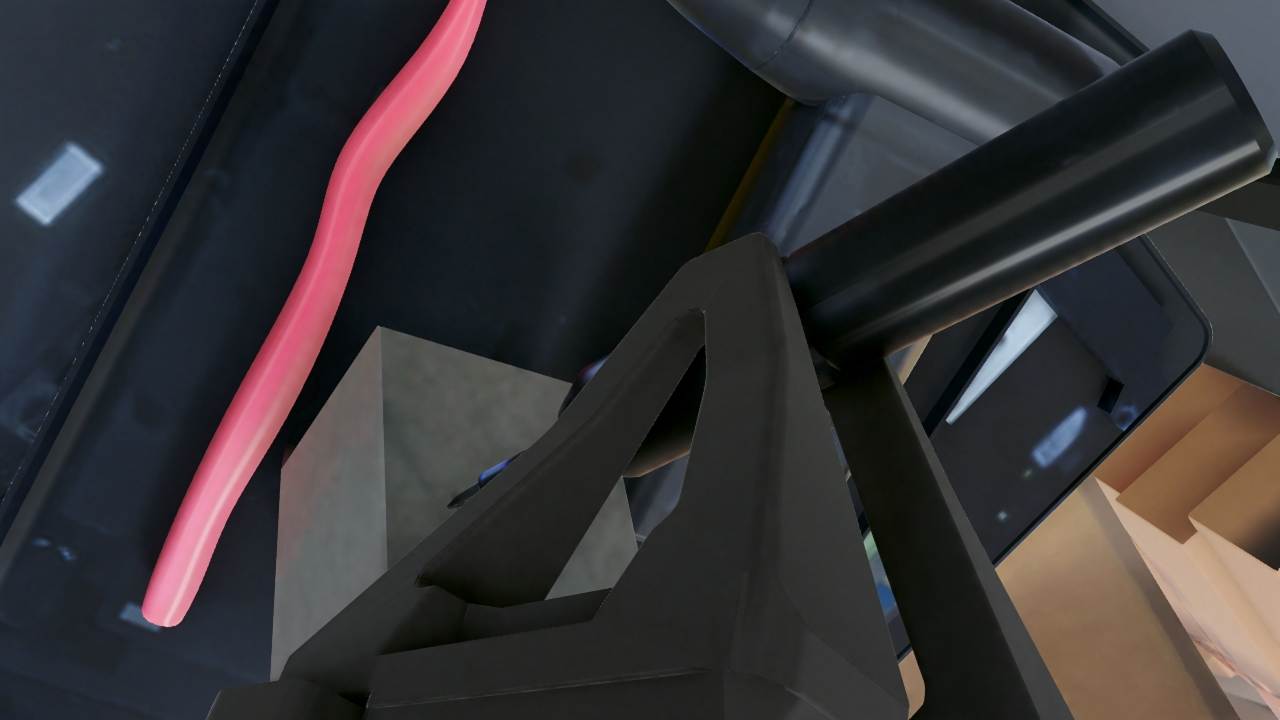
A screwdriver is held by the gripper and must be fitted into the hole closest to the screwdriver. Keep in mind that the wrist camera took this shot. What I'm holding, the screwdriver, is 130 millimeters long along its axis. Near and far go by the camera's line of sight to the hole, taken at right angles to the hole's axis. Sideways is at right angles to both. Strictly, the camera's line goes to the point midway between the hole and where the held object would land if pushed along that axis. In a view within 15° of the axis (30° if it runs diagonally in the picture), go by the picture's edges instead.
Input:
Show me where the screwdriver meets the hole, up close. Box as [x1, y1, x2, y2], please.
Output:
[360, 450, 490, 580]
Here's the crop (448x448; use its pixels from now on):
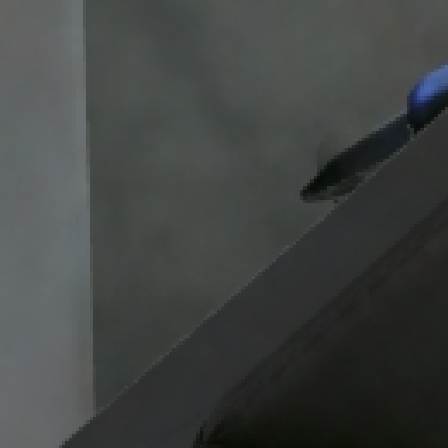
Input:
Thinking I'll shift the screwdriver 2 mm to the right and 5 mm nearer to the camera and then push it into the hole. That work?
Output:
No. That move goes the wrong way. Tilt the screwdriver's tail end 16 degrees to the left, pivoting on its leading end. Shift the screwdriver 2 mm to the right and 5 mm further from the camera. Then push it straight in.
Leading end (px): (306, 196)
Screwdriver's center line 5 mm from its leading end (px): (374, 160)
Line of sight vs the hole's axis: 45 degrees
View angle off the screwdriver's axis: 47 degrees
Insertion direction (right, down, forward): [-0.57, 0.62, 0.55]
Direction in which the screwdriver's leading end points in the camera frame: [-0.76, 0.42, 0.49]
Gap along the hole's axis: 2 mm
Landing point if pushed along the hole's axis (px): (292, 212)
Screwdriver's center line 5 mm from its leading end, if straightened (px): (353, 141)
